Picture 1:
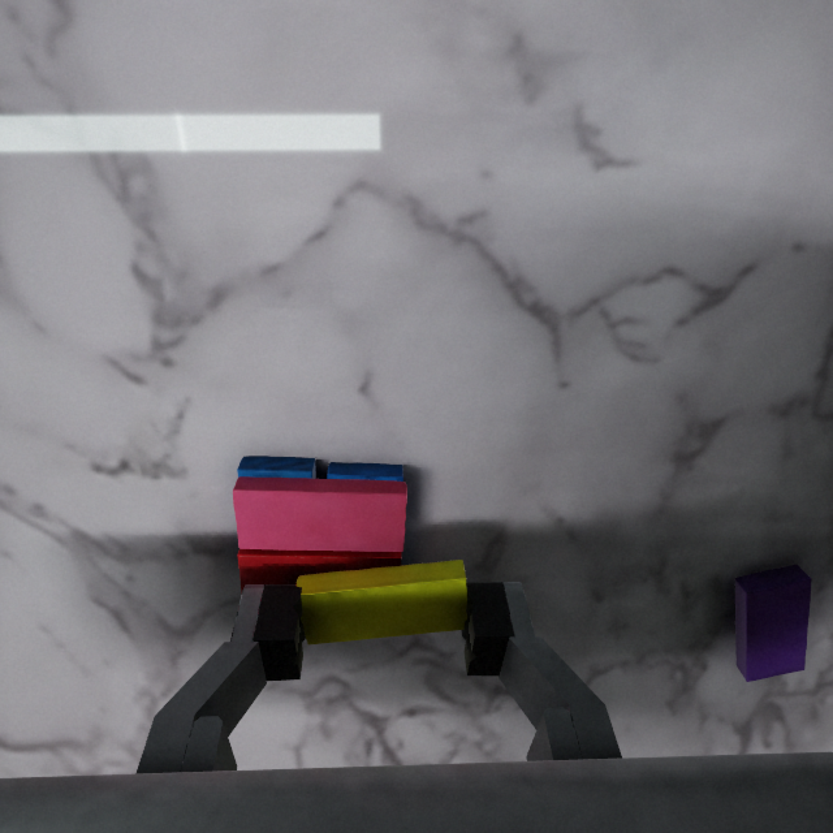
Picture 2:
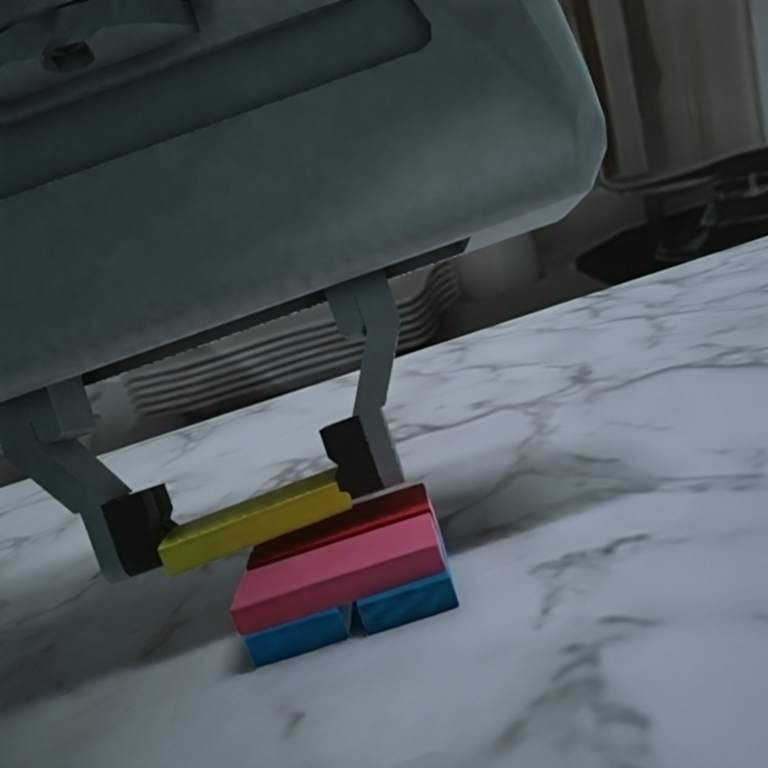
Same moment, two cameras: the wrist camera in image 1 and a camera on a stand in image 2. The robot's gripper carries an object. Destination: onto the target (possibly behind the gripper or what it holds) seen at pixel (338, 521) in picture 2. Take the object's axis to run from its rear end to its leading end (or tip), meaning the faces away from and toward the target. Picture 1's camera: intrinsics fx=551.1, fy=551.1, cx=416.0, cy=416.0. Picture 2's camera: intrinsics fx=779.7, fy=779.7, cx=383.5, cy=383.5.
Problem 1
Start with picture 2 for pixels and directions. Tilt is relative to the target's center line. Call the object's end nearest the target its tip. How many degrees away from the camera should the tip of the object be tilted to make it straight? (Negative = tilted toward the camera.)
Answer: 3.8°

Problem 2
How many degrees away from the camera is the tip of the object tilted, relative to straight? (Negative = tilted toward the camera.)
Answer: -3.8°

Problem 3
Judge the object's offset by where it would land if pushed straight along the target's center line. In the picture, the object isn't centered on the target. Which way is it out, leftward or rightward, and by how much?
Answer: Leftward, 17.0 mm
